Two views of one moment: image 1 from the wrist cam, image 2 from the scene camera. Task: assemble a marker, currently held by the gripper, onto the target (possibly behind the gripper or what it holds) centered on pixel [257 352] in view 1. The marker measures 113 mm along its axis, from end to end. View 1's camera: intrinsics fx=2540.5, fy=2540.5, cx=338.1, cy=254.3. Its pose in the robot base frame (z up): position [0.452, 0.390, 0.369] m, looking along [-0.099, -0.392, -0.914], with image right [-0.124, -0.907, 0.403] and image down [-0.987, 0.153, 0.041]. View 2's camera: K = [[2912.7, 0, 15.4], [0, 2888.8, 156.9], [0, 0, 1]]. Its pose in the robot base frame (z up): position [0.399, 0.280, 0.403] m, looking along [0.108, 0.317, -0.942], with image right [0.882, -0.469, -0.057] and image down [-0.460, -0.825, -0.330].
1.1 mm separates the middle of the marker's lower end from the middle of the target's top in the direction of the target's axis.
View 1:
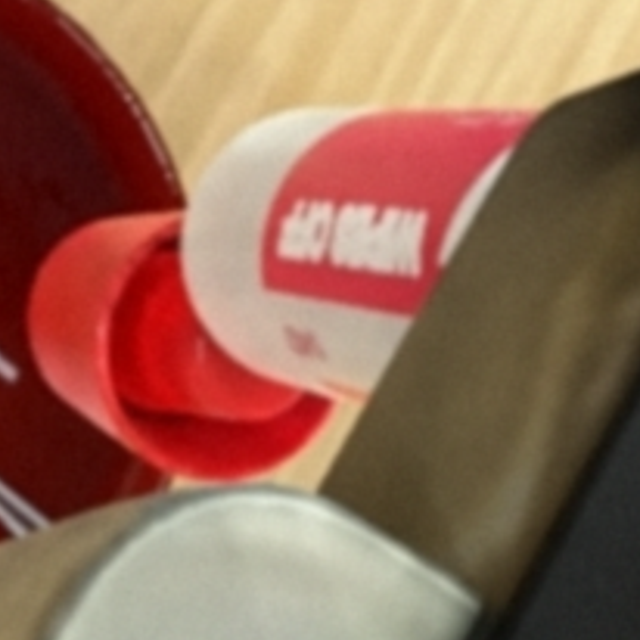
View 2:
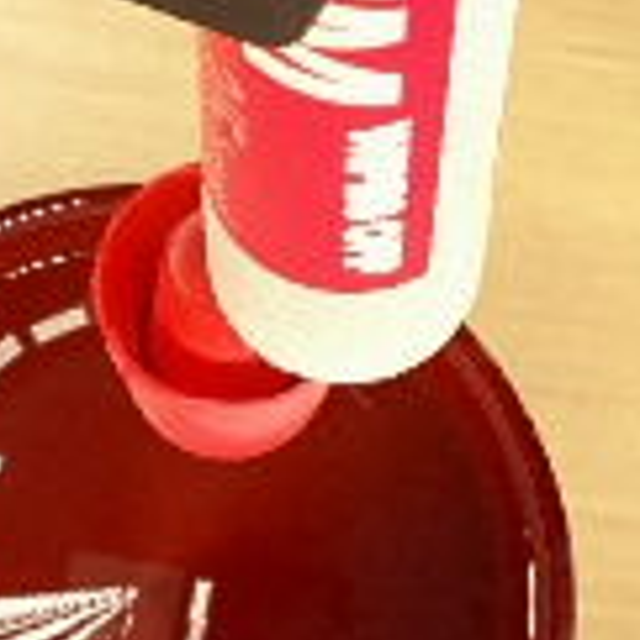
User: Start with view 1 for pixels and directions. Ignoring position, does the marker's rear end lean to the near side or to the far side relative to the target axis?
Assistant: Near side

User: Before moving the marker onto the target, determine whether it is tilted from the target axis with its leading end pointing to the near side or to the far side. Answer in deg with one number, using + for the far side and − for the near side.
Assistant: 4.2

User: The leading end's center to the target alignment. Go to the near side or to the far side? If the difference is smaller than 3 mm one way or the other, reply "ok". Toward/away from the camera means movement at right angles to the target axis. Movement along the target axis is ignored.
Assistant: ok

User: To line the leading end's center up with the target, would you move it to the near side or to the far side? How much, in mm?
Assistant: 2.0 mm to the near side

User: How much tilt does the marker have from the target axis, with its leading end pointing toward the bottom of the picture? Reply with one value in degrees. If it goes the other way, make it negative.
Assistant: -0.9

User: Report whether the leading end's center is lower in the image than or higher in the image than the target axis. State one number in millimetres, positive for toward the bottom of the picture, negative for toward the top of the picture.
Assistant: -7.5

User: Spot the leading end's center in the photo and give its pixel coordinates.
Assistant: (309, 246)

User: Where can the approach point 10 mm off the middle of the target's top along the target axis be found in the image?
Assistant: (317, 364)

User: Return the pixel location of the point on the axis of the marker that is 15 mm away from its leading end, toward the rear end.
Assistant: (388, 257)

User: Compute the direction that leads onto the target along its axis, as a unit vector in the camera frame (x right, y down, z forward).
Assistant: [-0.40, -0.04, 0.91]

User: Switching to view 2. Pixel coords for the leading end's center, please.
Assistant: (343, 260)

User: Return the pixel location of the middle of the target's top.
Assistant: (228, 258)

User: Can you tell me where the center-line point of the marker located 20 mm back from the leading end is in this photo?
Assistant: (348, 142)

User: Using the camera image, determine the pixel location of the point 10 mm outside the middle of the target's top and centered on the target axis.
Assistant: (229, 213)

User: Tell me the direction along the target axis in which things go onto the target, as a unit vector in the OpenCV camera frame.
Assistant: [0.06, 0.33, 0.94]

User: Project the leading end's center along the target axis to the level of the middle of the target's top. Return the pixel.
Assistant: (342, 265)

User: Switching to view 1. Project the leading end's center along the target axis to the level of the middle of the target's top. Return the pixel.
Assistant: (302, 245)

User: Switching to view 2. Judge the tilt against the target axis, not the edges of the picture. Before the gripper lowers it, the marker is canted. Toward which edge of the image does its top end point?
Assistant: Left

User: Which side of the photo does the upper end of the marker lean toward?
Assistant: The left.
